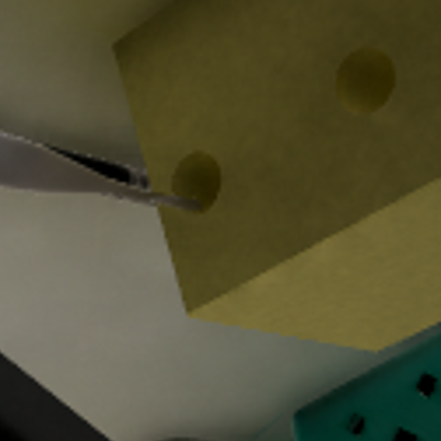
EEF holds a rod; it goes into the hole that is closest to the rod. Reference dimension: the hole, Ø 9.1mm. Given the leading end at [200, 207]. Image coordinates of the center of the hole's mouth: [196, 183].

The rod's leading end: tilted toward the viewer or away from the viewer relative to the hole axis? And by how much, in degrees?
away, 1.2°
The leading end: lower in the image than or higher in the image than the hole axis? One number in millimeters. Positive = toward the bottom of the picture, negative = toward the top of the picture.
3.2
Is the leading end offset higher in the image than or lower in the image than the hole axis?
lower
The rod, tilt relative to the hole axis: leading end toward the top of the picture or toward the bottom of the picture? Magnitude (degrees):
up, 0.6°
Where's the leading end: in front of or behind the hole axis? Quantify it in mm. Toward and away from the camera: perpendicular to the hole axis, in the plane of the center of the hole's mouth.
in front, 5.1 mm
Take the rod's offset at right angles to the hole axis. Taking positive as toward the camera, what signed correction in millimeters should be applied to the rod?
-5.1 mm
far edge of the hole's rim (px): [172, 177]
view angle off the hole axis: 41.4°
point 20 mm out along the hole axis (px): [98, 156]
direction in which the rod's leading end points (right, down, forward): [0.74, 0.25, 0.62]
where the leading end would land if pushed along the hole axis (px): [217, 212]
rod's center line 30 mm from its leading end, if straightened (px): [44, 168]
